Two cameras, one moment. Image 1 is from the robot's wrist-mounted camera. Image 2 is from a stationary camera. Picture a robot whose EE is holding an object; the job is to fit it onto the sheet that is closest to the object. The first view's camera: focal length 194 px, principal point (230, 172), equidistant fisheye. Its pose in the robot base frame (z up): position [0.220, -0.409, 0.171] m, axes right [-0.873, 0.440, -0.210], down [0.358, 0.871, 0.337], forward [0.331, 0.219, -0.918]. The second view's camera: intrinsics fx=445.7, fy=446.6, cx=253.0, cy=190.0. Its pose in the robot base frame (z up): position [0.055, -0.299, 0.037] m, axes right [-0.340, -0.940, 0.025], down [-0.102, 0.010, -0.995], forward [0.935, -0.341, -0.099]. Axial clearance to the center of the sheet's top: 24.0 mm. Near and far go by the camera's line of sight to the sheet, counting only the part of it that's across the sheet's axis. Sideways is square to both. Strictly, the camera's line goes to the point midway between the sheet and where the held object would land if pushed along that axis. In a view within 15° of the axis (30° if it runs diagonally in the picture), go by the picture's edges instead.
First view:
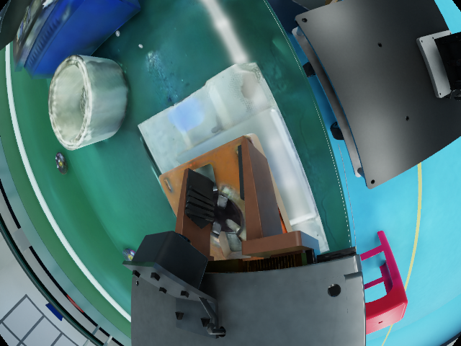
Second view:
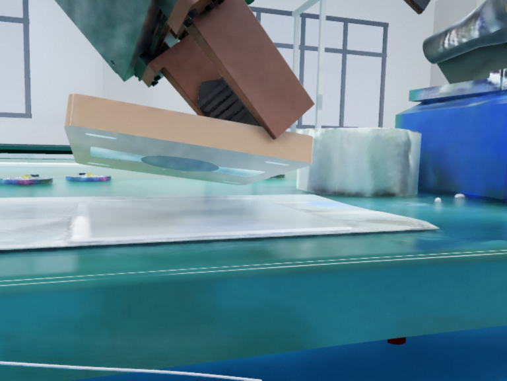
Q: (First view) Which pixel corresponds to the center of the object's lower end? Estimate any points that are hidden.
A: (226, 210)
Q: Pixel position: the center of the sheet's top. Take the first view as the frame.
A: (235, 193)
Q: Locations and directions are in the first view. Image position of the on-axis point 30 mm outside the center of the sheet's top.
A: (228, 208)
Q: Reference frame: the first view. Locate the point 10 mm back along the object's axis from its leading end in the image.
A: (221, 215)
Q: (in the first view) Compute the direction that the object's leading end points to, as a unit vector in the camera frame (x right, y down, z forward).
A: [0.43, -0.28, 0.86]
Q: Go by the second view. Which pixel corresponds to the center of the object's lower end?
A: (179, 163)
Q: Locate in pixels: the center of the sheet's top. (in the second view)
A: (187, 209)
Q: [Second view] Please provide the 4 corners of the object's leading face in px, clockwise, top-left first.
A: (63, 124), (315, 163), (244, 186), (74, 163)
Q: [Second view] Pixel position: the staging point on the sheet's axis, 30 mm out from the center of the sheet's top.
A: (188, 152)
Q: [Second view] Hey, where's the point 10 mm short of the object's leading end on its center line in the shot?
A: (181, 145)
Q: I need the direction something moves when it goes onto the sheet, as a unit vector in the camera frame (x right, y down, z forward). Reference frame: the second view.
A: [-0.03, 0.99, 0.10]
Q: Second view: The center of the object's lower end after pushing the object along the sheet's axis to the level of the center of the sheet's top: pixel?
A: (178, 208)
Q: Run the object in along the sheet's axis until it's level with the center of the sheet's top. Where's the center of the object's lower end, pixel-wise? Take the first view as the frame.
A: (232, 198)
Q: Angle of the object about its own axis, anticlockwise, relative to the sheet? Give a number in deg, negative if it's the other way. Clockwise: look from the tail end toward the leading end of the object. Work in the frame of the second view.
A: -0.9
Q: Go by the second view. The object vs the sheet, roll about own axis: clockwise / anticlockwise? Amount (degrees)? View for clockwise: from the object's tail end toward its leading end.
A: 0.9° clockwise
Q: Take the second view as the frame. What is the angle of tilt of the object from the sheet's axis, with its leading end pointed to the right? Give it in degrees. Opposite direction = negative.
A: -5.3
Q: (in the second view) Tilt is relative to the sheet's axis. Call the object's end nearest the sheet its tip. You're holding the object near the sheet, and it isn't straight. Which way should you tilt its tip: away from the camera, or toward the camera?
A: away
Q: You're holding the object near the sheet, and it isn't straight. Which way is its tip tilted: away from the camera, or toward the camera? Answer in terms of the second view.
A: toward
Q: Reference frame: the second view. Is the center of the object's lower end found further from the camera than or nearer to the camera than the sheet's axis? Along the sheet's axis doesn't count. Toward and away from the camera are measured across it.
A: Further
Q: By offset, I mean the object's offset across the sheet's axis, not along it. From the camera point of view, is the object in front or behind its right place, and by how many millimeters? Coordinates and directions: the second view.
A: Behind, 4.4 mm
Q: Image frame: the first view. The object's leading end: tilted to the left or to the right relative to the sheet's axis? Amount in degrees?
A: 13.0° right
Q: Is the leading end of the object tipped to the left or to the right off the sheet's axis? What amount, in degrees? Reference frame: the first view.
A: 13.0° right
